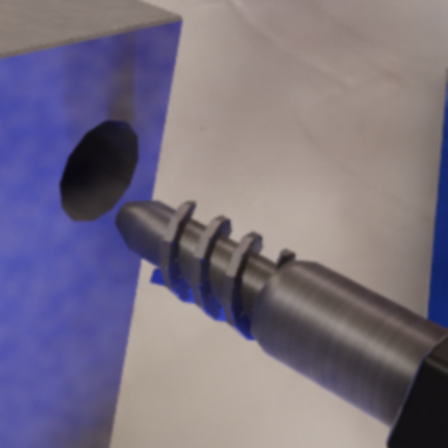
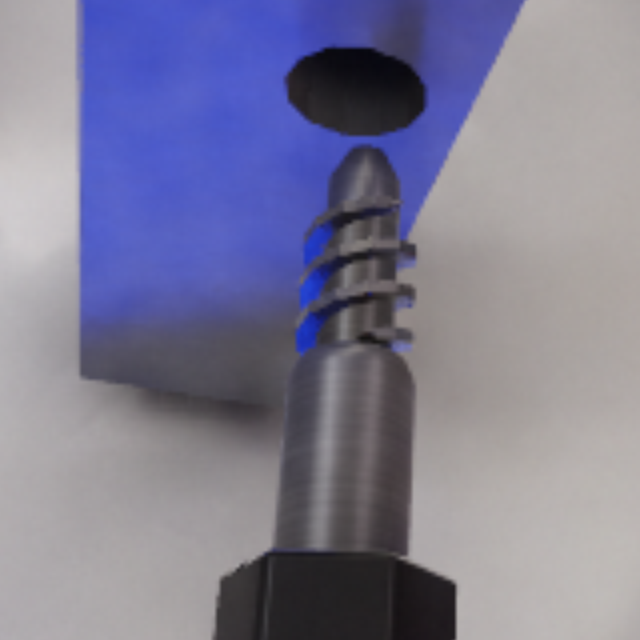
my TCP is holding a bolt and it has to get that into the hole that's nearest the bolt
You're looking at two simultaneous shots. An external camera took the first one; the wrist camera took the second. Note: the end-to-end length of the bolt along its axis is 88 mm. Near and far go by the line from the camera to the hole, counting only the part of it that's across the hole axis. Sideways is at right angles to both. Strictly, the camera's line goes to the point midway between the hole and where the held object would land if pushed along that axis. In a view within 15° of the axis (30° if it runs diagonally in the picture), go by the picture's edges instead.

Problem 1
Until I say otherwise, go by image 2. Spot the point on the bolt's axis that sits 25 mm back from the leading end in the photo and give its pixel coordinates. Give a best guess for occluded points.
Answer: (353, 359)
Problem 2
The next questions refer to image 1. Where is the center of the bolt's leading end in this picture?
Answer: (124, 214)
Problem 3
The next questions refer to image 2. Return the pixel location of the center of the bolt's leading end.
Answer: (366, 153)
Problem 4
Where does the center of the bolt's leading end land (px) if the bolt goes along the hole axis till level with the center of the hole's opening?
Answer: (369, 130)
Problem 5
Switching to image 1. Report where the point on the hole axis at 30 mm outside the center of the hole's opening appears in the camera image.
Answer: (279, 268)
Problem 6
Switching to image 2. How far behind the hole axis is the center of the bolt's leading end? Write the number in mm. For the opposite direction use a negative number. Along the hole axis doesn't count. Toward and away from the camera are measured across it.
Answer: 6.3
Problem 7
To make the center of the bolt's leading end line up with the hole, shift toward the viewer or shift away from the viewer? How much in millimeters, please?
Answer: 6.3 mm toward
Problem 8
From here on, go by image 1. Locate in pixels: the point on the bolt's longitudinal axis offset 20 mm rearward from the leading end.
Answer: (241, 280)
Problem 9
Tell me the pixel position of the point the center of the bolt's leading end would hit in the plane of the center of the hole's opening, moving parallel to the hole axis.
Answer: (108, 205)
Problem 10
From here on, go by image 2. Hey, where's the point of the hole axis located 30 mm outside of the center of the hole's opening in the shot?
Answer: (330, 345)
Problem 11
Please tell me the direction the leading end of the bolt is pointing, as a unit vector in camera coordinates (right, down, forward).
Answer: [0.02, -0.91, 0.42]
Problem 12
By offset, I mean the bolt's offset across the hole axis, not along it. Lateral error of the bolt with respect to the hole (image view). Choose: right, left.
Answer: Right
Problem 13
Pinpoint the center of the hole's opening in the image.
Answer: (356, 93)
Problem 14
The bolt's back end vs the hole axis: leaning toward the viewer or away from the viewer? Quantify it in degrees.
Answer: 1° away
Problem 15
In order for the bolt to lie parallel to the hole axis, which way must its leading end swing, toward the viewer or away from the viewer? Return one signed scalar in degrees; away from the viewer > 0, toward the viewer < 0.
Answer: 1
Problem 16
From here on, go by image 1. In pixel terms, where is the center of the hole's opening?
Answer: (100, 171)
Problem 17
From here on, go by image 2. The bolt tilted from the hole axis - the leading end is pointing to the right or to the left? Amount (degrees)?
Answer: 1° left
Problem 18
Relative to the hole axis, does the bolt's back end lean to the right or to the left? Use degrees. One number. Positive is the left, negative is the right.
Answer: -1
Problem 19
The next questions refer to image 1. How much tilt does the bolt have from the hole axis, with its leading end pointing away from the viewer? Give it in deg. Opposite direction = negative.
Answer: -2
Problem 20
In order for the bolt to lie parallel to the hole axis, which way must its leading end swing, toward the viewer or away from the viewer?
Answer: Away
